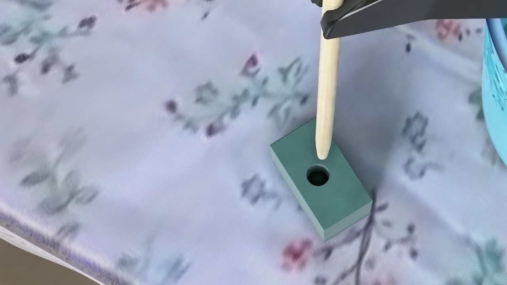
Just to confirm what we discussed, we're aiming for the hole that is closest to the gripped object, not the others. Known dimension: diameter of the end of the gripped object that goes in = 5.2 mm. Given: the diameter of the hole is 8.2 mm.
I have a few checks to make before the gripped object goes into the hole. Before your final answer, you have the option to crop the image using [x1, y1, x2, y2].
[280, 100, 380, 200]
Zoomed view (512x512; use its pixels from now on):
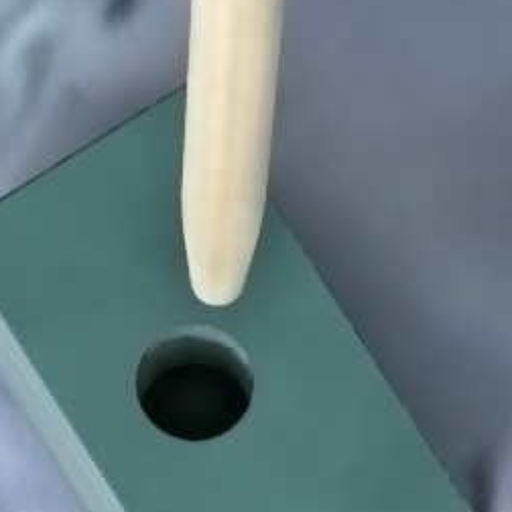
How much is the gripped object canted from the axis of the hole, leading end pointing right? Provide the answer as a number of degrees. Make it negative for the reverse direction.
-1
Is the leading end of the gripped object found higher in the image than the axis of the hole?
yes
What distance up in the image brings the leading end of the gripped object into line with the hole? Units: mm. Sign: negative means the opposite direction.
-6
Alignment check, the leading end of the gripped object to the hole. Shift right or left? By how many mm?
left, 2 mm
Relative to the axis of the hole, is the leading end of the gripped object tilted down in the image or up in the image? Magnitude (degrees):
down, 4°
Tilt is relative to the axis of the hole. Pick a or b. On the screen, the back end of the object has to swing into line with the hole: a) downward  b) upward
a
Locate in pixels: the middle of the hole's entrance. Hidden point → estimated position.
(194, 382)
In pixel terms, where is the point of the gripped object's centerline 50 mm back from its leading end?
(231, 93)
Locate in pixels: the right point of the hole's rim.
(254, 382)
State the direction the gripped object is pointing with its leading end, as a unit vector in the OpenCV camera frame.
[0.02, 0.25, 0.97]
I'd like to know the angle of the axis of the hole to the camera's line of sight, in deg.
9°
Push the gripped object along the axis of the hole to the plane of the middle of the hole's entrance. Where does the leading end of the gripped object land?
(217, 297)
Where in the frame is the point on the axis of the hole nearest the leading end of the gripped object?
(194, 369)
